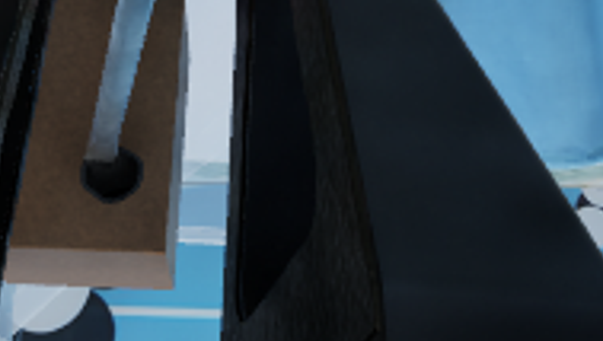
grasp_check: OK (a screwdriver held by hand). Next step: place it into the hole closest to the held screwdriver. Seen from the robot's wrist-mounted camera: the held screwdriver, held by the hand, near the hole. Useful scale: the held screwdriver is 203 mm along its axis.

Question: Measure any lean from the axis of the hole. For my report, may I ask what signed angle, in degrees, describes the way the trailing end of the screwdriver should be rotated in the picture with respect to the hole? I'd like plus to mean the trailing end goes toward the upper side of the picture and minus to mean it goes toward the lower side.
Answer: -4°

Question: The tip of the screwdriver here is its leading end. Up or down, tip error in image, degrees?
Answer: Down 4°

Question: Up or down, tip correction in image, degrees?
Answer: Up 4°

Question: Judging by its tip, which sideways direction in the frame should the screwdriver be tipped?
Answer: Right

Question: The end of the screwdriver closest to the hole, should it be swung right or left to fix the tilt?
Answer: It should be swung right.

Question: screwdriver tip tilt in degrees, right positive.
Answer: -8

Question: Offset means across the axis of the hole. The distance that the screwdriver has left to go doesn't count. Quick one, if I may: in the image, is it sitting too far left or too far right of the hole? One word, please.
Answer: left

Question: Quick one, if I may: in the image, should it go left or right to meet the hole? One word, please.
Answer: right
